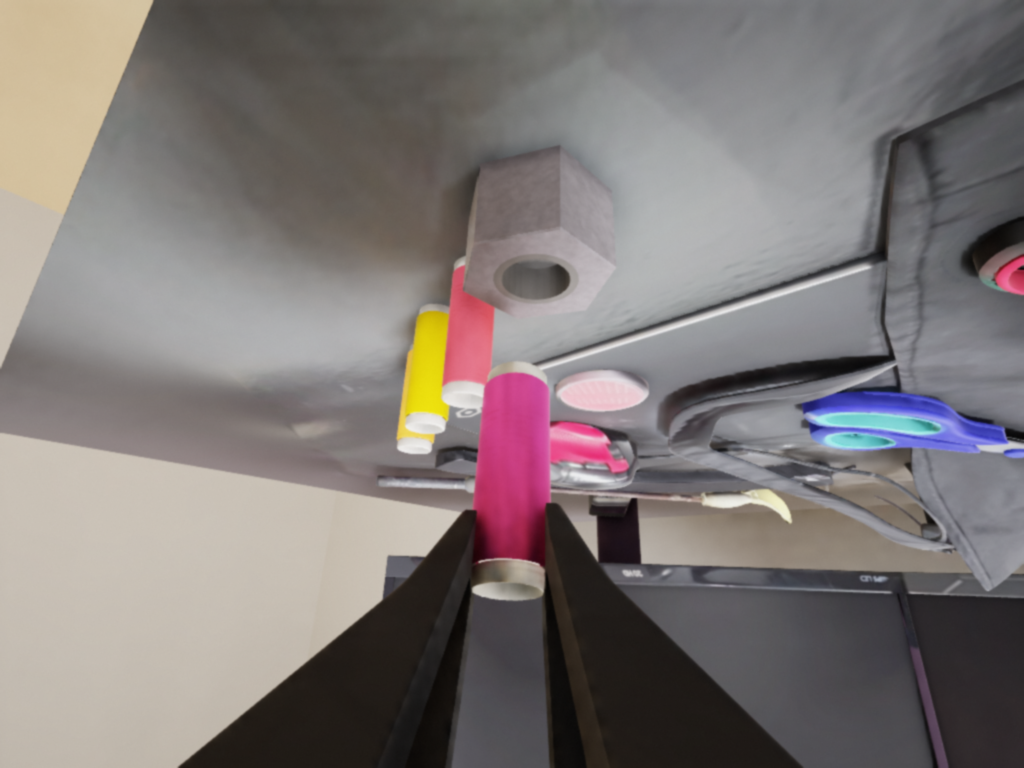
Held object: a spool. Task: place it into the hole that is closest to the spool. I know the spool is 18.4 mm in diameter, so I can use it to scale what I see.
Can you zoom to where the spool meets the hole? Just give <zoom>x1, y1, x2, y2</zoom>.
<zoom>220, 150, 790, 720</zoom>
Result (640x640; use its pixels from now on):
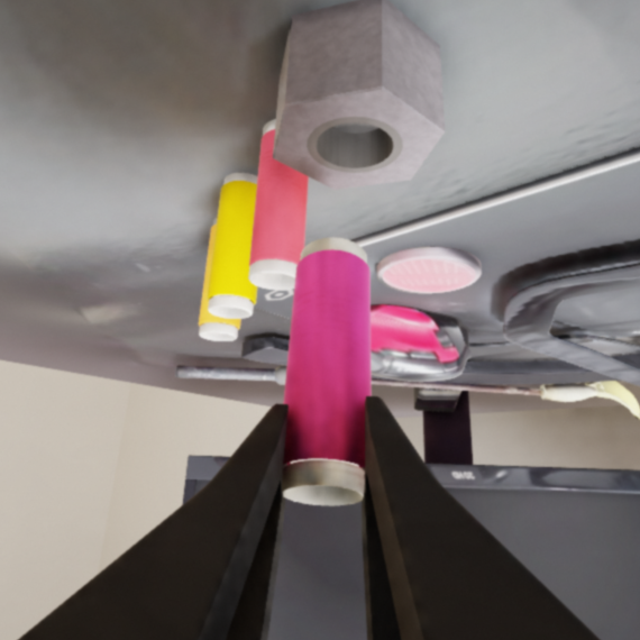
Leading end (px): (333,257)
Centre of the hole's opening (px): (354,146)
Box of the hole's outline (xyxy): [316, 123, 393, 167]
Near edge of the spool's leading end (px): (333,235)
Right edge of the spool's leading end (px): (367,258)
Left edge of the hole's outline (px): (315,146)
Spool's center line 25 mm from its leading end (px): (329,344)
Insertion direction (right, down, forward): [0.04, -0.92, 0.38]
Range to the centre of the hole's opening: 15.1 cm
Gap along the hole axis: 32.6 mm
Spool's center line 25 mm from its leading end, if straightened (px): (330,354)
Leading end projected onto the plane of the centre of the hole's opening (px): (337,149)
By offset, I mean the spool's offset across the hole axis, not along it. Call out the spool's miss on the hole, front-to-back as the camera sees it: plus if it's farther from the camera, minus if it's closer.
+1.4 mm
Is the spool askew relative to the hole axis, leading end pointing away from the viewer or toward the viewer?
Away
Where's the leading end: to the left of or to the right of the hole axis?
Left
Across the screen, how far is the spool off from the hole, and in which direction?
4.7 mm to the left
